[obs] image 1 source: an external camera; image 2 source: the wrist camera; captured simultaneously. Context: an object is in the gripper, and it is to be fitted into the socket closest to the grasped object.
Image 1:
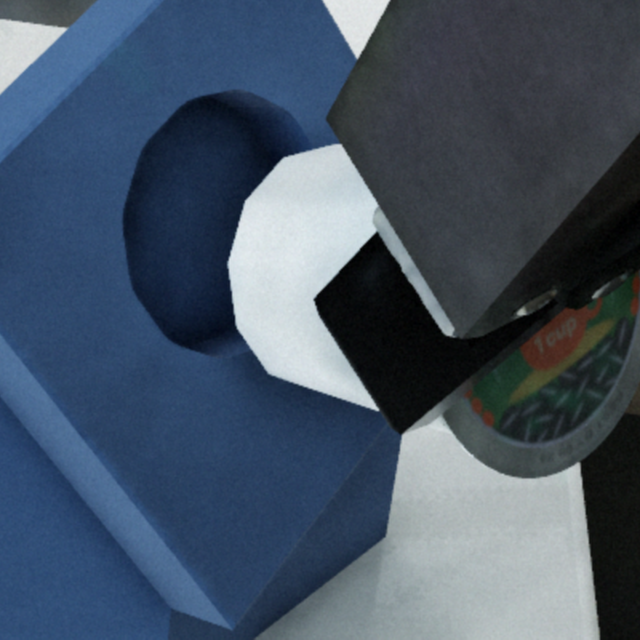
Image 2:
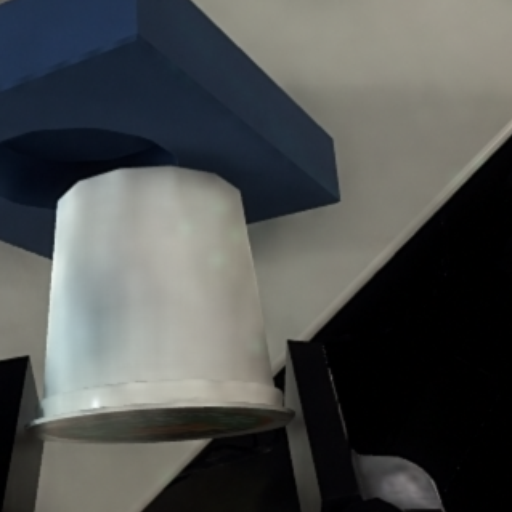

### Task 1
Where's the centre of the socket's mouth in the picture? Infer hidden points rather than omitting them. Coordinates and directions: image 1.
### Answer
[231, 223]
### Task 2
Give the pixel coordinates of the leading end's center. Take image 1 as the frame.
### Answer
[317, 266]
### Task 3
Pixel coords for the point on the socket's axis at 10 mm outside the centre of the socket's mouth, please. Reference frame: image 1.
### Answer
[276, 227]
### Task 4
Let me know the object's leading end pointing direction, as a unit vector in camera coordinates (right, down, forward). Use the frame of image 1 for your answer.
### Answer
[-0.69, -0.03, 0.72]
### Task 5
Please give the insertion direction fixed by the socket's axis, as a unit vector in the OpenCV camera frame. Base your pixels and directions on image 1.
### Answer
[-0.68, -0.04, 0.73]
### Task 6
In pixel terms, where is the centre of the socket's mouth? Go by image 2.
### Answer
[77, 173]
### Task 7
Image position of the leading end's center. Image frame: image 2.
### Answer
[149, 201]
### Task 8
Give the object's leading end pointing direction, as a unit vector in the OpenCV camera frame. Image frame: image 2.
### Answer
[-0.05, -0.94, 0.35]
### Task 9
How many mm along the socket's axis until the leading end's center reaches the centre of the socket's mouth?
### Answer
3 mm
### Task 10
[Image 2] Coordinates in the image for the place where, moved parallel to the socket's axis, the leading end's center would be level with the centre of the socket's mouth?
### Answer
[149, 189]
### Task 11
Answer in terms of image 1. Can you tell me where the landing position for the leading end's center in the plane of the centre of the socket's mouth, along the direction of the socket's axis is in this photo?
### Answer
[306, 265]
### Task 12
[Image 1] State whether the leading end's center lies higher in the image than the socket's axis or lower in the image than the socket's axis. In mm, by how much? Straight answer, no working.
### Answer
5 mm lower
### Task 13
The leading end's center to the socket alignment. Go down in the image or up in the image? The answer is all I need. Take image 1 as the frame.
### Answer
Up
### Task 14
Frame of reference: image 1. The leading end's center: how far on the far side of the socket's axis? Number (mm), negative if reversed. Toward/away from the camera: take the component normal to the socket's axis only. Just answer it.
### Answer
16
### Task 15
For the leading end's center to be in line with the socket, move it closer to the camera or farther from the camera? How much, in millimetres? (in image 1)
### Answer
16 mm closer
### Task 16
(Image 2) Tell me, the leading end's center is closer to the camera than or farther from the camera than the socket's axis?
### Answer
Farther
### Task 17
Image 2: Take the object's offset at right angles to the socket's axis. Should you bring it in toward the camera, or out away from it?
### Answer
In toward the camera
